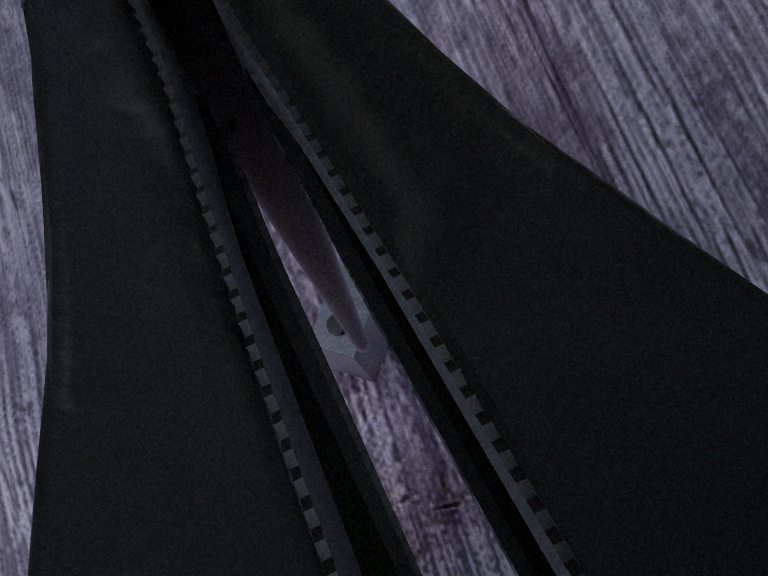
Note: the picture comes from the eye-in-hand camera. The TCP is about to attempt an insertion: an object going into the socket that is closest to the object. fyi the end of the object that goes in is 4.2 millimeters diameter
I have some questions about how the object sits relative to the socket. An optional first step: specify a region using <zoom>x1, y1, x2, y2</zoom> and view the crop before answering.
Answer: <zoom>310, 260, 440, 390</zoom>
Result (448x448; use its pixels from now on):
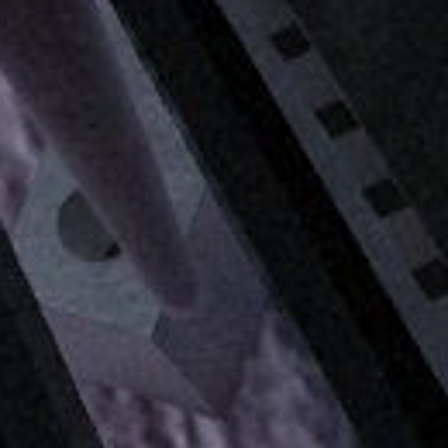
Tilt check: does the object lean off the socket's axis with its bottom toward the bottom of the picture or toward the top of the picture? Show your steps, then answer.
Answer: Bottom at [183, 300]
50 mm back along its center line: [128, 191]
If it were straight, that would be at [39, 120]
The difference has a component of 72.9 px toward the bottom of the picture
At about 14.16 px/mm, that's 72.9 / 14.16 = 5.1 mm
Its top leans asin(5.1 / 50) = 6° that way, so its bottom points toward the top of the picture
So: up
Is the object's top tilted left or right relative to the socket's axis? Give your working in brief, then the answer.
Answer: Bottom at [183, 300]
50 mm back along its center line: [128, 191]
If it were straight, that would be at [39, 120]
The difference has a component of 87.9 px right
At about 14.46 px/mm, that's 87.9 / 14.46 = 6.1 mm
Its top leans asin(6.1 / 50) = 7° that way, so its bottom points left
So: right
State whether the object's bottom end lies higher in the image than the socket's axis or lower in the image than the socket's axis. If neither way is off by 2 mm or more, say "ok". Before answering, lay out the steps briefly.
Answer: Bottom at [183, 300], socket at [96, 221]
Gap along the axis ≈ 0.5 mm
Pushed straight in, it lands at [185, 302]
Its miss has a component of 84.5 px toward the bottom of the picture
Scale that way ≈ 11.53 px/mm
Offset = 84.5 / 11.53 = 7.3 mm
So: lower
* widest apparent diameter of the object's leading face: 46 px
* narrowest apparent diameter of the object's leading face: 45 px
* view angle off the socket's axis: 20°
